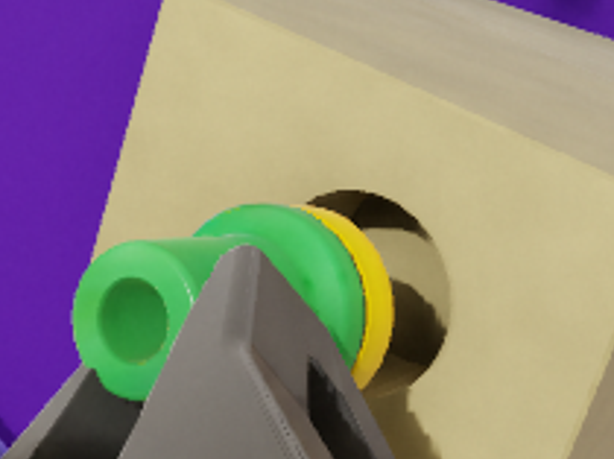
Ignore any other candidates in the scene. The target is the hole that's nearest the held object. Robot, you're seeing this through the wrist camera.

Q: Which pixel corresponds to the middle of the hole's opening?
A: (355, 295)
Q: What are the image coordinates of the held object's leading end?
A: (304, 309)
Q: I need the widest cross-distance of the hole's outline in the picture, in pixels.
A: 211 px
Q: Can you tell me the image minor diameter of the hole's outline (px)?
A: 181 px
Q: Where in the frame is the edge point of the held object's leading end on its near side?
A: (391, 279)
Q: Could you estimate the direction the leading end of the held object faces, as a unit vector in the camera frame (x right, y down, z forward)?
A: [0.58, -0.07, 0.81]
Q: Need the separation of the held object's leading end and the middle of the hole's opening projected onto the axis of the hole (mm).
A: 16 mm
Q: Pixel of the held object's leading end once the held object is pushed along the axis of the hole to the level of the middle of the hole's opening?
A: (373, 285)
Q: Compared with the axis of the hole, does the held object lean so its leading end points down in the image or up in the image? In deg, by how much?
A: down, 8 degrees
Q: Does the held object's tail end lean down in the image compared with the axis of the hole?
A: no
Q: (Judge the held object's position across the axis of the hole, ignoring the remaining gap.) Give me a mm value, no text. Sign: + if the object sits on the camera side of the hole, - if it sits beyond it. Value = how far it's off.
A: 3
